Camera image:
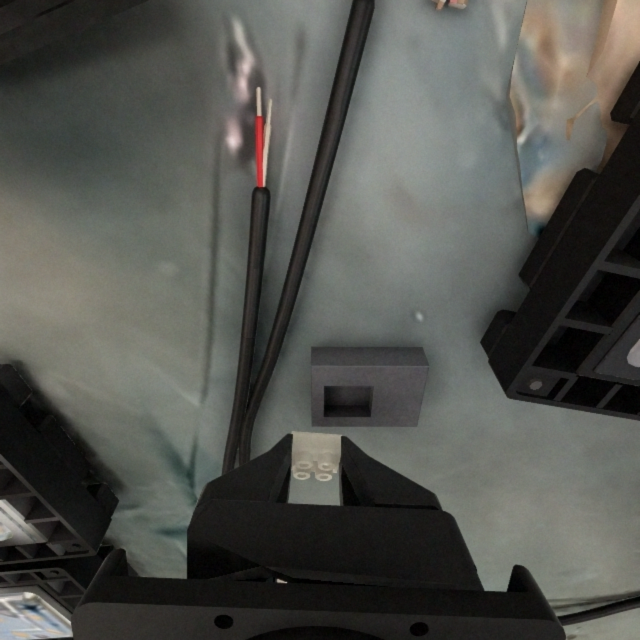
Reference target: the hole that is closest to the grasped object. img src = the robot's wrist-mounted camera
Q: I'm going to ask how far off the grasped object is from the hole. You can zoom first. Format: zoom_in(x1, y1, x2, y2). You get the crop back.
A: zoom_in(230, 320, 450, 540)
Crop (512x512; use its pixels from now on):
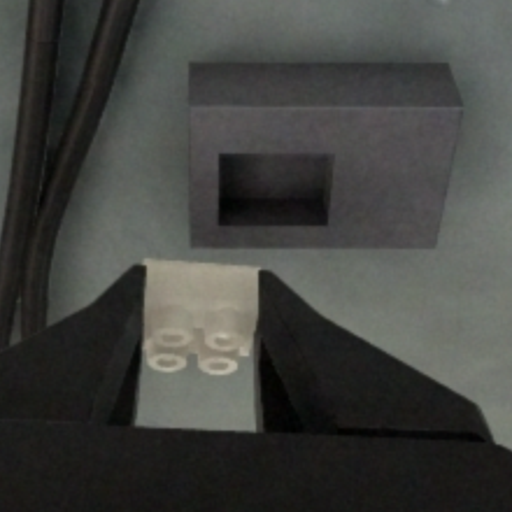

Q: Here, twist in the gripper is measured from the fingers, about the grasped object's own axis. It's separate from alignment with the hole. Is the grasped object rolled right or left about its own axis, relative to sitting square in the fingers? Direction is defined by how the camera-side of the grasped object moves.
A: right

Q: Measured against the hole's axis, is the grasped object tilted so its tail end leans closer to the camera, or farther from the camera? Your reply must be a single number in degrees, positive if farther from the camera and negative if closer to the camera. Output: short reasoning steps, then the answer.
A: Leading end at [197, 285]
10 mm back along its center line: [196, 330]
If it were straight, that would be at [196, 325]
The difference has a component of 5.6 px farther from the camera
At about 3.19 px/mm, that's 5.6 / 3.19 = 1.8 mm
Its tail end leans asin(1.8 / 10) = 10° that way, so its leading end points closer to the camera
=> 10

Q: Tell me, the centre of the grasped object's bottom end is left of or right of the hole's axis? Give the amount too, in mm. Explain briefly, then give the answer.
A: Leading end at [197, 285], hole at [274, 191]
Gap along the axis ≈ 18.8 mm
Pushed straight in, it lands at [198, 217]
Its miss has a component of 77.2 px left
Scale that way ≈ 4.47 px/mm
Offset = 77.2 / 4.47 = 17.3 mm
=> left, 17.3 mm

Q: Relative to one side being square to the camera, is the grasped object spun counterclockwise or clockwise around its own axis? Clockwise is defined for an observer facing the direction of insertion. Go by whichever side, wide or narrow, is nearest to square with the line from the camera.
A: clockwise

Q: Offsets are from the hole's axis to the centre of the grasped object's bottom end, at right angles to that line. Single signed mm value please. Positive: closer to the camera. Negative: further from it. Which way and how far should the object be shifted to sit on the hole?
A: 7.7

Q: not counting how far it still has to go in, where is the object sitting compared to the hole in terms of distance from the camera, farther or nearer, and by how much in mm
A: farther, 7.7 mm

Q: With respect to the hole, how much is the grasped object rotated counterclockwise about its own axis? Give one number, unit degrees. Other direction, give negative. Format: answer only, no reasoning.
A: -7

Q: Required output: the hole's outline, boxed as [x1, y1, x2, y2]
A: [217, 153, 335, 226]

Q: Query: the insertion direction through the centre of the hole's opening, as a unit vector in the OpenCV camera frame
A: [0.00, -0.55, 0.84]

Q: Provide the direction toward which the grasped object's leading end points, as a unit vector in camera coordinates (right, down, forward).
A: [0.01, -0.69, 0.73]

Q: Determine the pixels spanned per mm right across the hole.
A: 4.5
